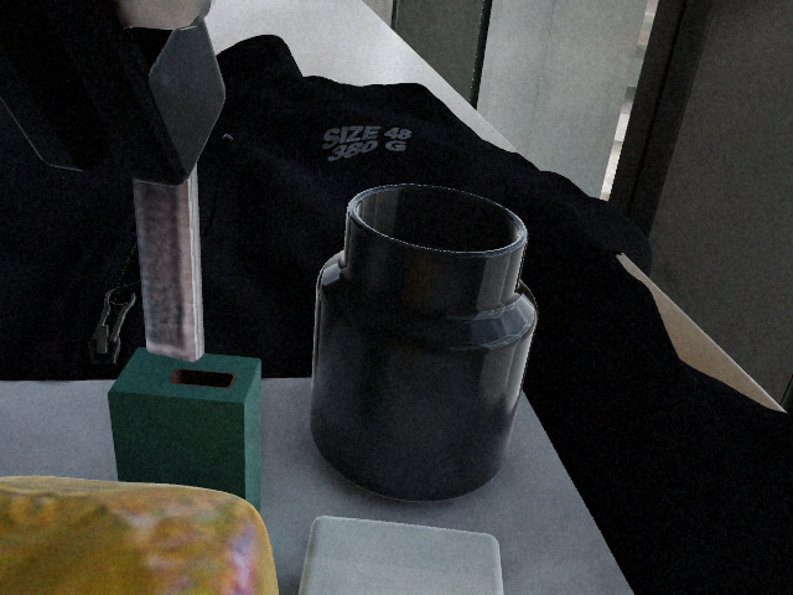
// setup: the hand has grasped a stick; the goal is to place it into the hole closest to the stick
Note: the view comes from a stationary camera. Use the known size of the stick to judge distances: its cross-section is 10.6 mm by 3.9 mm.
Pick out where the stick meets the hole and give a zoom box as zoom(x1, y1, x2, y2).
zoom(20, 170, 350, 500)
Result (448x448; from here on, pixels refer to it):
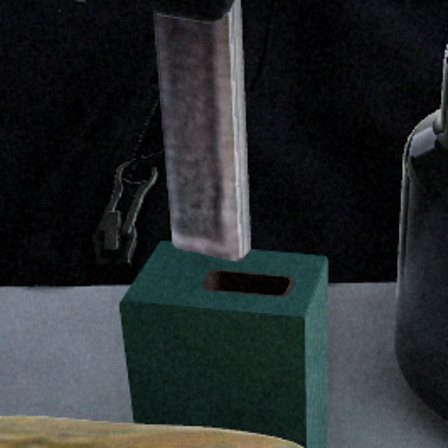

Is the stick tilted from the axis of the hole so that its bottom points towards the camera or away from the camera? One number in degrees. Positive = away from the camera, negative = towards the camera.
-1

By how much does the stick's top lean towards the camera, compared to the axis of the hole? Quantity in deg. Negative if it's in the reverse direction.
-1

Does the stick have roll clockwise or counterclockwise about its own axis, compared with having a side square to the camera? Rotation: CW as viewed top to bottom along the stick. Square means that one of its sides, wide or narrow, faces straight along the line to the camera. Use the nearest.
clockwise

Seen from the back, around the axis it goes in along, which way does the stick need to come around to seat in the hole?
Counterclockwise

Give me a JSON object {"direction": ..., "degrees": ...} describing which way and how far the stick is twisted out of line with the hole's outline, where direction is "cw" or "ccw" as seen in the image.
{"direction": "cw", "degrees": 11}

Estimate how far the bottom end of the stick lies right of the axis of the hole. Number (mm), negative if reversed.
-5
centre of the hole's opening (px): (248, 283)
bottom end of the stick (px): (212, 250)
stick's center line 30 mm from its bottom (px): (200, 48)
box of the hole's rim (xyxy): [204, 270, 291, 296]
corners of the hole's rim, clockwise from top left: (214, 270), (291, 277), (283, 296), (204, 288)
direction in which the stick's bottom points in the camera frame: [-0.09, 0.88, 0.46]

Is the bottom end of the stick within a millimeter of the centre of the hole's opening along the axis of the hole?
no
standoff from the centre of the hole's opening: 8 mm
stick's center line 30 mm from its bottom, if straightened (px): (199, 49)
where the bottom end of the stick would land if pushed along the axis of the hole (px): (215, 297)
